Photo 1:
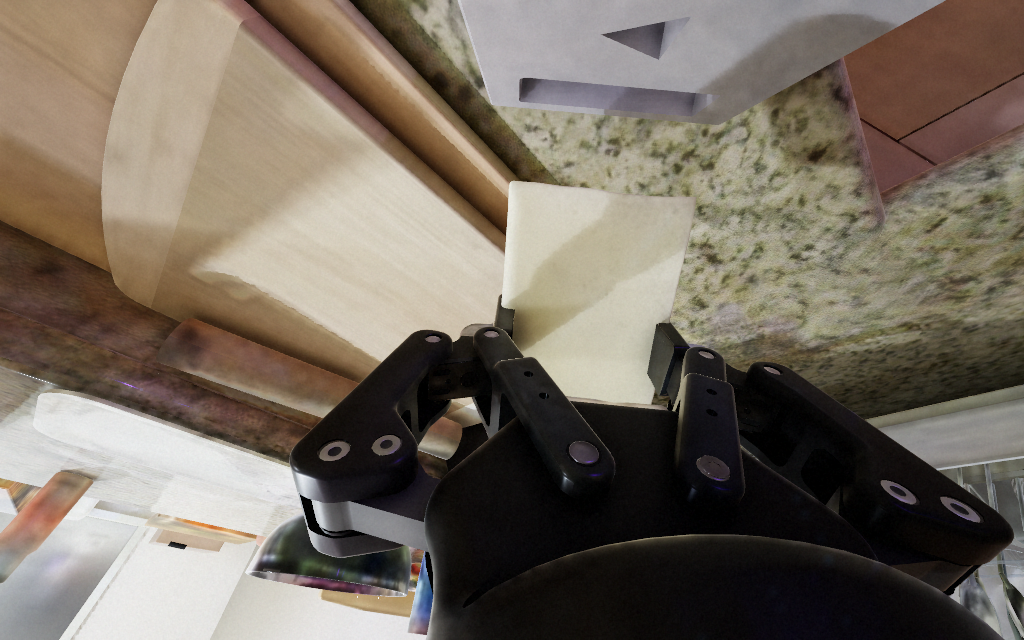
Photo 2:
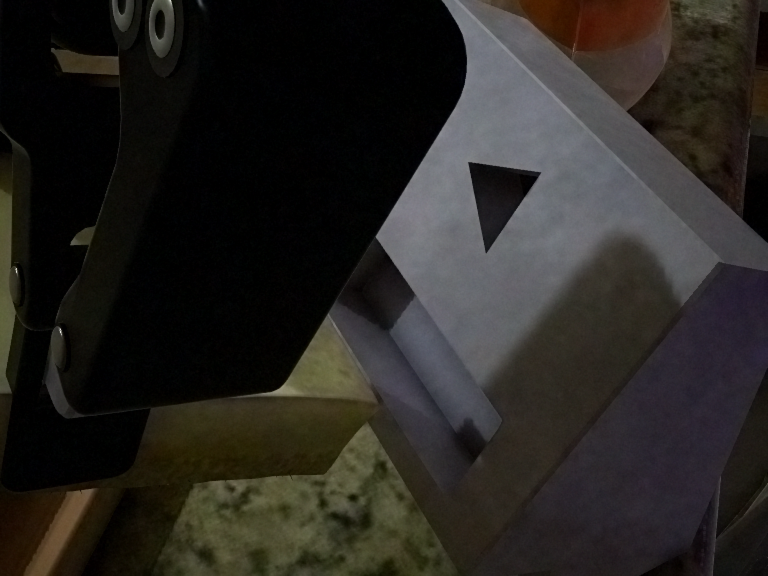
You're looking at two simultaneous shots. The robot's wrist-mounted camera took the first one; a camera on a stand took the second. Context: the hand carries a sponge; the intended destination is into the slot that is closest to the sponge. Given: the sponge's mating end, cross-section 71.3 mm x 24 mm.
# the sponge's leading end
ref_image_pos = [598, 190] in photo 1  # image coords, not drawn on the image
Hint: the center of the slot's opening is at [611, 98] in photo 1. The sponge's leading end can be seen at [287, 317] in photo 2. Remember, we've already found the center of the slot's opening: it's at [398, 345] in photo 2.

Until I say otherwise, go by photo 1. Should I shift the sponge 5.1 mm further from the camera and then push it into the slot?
Yes. It's already straight, so go ahead.
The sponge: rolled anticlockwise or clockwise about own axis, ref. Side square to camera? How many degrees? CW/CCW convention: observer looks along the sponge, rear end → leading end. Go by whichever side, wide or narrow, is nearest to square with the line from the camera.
Clockwise, 10.3°
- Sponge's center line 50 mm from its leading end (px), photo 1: [580, 312]
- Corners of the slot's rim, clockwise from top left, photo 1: [517, 76], [724, 94], [691, 116], [519, 101]
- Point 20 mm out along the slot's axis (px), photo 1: [603, 154]
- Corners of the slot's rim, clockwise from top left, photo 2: [356, 210], [506, 419], [445, 500], [311, 286]
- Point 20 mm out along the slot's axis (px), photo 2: [332, 340]
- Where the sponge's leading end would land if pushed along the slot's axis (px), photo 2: [406, 327]
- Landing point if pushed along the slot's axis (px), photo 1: [612, 93]
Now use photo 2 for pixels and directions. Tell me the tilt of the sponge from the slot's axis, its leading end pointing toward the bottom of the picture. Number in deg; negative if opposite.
-0.8
